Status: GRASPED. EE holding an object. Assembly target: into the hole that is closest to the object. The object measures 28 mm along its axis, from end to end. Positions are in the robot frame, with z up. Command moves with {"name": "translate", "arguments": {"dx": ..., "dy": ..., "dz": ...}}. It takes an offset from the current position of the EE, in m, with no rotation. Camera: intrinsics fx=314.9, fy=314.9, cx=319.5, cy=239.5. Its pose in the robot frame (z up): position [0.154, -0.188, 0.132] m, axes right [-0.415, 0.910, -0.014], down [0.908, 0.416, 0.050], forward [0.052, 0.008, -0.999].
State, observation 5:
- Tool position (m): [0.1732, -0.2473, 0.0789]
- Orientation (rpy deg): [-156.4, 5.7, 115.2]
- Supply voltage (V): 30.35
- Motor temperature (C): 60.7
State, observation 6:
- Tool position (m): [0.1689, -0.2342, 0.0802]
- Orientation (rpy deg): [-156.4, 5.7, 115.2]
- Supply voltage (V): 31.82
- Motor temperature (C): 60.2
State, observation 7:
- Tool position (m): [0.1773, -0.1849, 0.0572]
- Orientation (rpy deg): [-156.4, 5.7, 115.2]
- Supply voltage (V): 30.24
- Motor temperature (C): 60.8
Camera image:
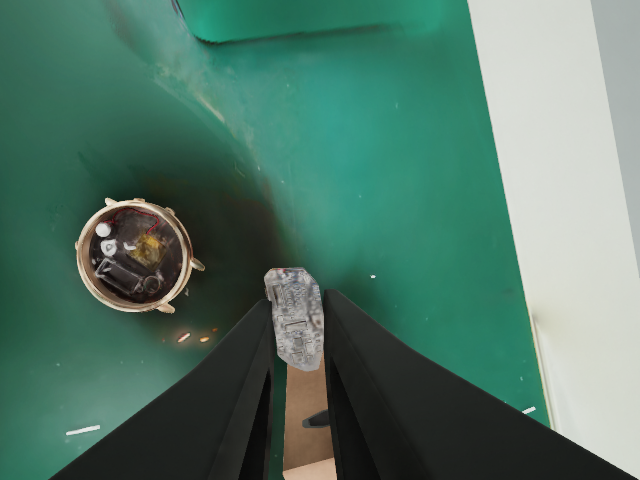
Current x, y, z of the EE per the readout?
[0.1773, -0.1849, 0.0572]
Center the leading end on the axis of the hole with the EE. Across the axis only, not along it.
{"name": "translate", "arguments": {"dx": -0.0013, "dy": 0.0029, "dz": 0.0031}}
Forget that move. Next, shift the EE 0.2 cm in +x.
{"name": "translate", "arguments": {"dx": 0.0020, "dy": 0.0000, "dz": 0.0000}}
